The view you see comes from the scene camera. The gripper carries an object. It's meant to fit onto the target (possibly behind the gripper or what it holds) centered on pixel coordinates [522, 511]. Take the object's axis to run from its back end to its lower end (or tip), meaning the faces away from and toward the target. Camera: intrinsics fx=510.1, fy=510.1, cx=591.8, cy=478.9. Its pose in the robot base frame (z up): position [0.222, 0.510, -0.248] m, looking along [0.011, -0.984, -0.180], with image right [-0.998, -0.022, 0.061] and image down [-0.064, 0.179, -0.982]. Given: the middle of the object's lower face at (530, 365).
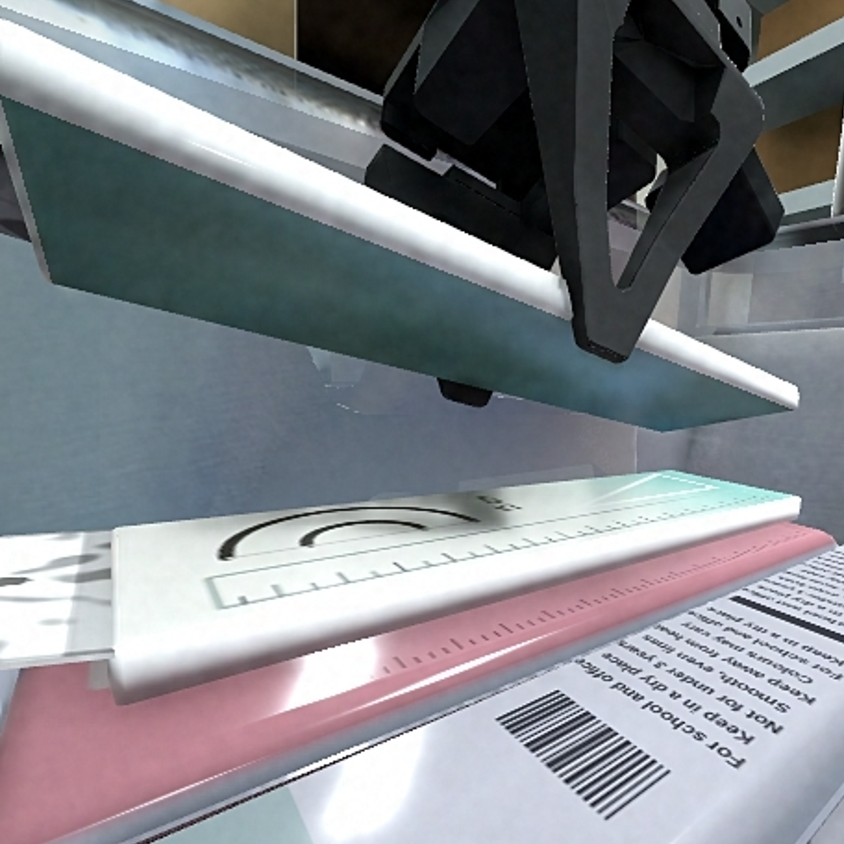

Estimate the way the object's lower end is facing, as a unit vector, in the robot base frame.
[-0.04, 0.29, -0.96]
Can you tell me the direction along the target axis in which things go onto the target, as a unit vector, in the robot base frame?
[0.00, 0.00, -1.00]
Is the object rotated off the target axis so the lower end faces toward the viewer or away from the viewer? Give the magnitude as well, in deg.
17° toward
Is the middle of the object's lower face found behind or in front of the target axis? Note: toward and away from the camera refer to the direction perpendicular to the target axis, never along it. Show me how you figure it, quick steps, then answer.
Lower end at (530, 365), target at (522, 511)
Gap along the axis ≈ 40.8 mm
Pushed straight on, it lands at (525, 507)
Its miss has a component of 4.3 px away from the viewer
Scale that way ≈ 0.85 px/mm
Offset = 4.3 / 0.85 = 5.1 mm
=> behind
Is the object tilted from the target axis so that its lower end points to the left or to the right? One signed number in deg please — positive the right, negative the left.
0
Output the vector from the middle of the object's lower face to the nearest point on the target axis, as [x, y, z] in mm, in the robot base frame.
[-0.1, 5.1, 0.0]
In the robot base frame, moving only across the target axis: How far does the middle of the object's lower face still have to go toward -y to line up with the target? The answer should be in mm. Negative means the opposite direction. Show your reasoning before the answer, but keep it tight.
Move to the right ≈ -0.6 mm, along [-0.99, -0.14, 0.00]
Move away from the viewer ≈ -5.1 mm, along [0.14, -0.99, 0.00]
y: -0.6 × -0.14 + -5.1 × -0.99 = 5.1 mm
=> -5.1
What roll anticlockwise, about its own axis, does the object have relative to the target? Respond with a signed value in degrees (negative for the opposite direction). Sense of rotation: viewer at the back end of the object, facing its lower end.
-1
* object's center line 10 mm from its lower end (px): (531, 330)
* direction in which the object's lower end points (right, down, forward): [-0.03, 0.99, -0.11]
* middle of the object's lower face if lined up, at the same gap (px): (528, 364)
